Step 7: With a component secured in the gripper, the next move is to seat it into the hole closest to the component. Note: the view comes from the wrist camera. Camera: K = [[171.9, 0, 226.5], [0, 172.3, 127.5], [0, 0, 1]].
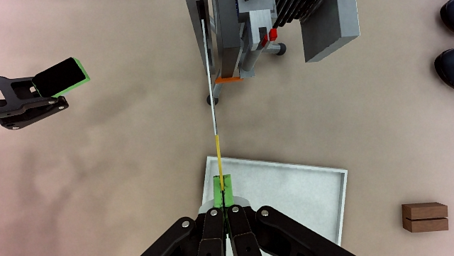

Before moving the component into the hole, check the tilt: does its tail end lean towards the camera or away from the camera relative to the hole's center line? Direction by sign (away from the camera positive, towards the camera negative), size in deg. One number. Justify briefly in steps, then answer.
If it were straight, the component would be seen about 62° from end-on
It's seen about 61° from end-on
Its tail end leans 62 - 61 = 1° towards the camera, so its leading end points away from the camera
Final answer: -1
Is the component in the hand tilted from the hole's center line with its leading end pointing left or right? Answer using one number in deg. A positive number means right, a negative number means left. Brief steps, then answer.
Leading end at (205, 38)
50 mm back along its center line: (211, 92)
If it were straight, that would be at (212, 93)
The difference has a component of 0.6 px left
At about 1.11 px/mm, that's 0.6 / 1.11 = 0.5 mm
Its tail end leans asin(0.5 / 50) = 1° that way, so its leading end points right
Final answer: 1
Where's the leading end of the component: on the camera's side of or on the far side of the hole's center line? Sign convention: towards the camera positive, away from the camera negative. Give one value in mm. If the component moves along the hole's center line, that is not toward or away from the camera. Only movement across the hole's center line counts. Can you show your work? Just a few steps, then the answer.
Leading end at (205, 38), hole at (203, 23)
Gap along the axis ≈ 14.8 mm
Pushed straight in, it lands at (203, 22)
Its miss has a component of 1.2 px towards the camera
Scale that way ≈ 0.69 px/mm
Offset = 1.2 / 0.69 = 1.7 mm
Final answer: 1.7
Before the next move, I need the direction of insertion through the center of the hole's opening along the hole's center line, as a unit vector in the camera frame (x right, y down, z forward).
[-0.12, -0.99, 0.00]
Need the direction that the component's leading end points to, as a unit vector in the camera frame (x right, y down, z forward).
[-0.11, -0.99, 0.02]
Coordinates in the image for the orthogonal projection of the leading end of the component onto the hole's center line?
(205, 39)
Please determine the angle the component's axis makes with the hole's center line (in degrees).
1°
